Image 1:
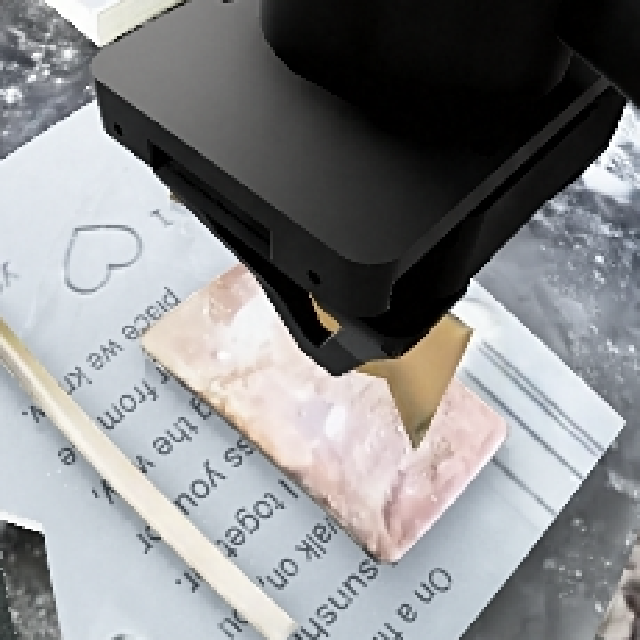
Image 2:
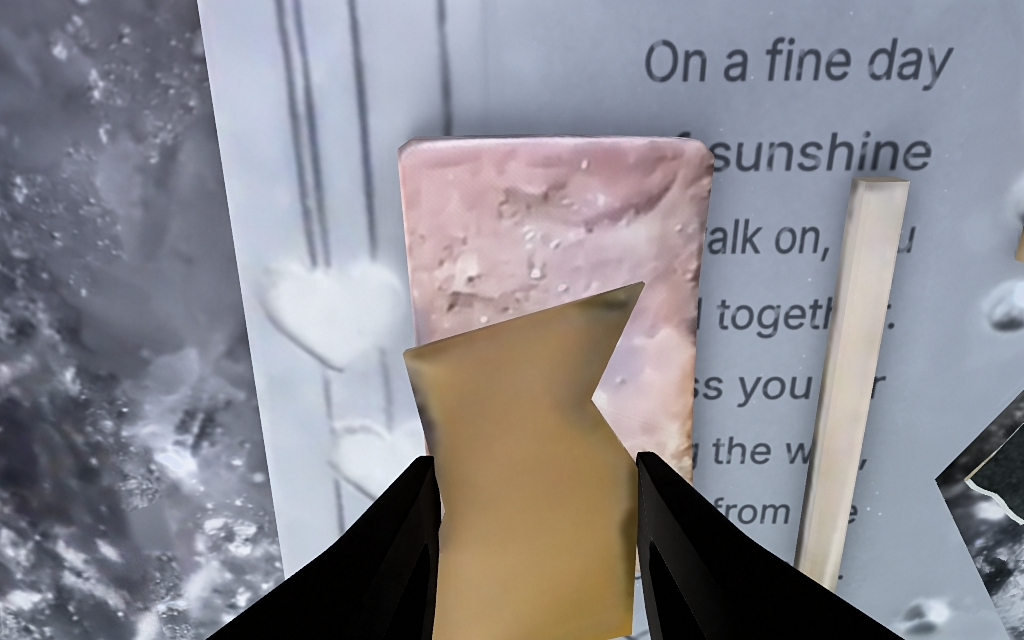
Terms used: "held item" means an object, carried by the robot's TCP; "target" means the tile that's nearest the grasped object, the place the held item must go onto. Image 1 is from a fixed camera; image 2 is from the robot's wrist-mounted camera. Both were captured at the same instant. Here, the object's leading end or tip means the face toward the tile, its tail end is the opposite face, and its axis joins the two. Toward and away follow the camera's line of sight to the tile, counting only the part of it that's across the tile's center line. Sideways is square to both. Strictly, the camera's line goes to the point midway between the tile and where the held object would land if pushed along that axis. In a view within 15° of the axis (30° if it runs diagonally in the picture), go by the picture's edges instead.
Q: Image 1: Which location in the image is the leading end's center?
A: [375, 311]
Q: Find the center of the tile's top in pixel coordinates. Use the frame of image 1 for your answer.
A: [328, 384]
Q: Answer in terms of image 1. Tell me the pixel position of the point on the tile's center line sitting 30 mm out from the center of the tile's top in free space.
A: [344, 347]
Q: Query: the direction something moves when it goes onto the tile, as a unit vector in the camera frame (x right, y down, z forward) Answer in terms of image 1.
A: [-0.25, 0.40, 0.88]
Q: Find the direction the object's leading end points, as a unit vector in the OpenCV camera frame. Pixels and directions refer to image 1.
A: [-0.36, 0.29, 0.88]
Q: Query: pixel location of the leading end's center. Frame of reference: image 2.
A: [516, 480]
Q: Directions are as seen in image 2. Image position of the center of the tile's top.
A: [561, 384]
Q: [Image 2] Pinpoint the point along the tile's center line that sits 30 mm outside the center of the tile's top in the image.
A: [571, 452]
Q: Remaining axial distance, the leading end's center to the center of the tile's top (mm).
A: 39 mm
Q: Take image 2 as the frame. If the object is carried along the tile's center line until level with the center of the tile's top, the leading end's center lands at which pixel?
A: [517, 383]
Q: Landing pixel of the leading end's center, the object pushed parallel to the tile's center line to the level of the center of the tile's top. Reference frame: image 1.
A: [350, 365]
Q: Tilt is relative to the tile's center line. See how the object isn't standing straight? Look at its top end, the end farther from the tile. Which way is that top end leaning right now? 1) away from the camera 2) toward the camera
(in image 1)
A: 2
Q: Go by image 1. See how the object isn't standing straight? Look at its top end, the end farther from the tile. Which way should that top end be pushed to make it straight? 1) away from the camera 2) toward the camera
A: 1
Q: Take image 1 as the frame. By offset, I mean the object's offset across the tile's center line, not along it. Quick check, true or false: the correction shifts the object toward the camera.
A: True
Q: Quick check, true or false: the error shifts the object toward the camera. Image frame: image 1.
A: False
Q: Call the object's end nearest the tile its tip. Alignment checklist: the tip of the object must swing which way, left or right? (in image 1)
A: right
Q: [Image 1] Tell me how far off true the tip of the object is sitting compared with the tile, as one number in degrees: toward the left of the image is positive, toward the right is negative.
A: 9°
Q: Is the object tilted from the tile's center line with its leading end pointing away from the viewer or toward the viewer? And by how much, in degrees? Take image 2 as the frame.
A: 9° away
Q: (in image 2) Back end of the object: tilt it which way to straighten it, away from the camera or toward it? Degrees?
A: Away from the camera, 9°
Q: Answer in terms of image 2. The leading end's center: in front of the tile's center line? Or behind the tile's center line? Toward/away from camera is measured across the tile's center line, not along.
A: In front
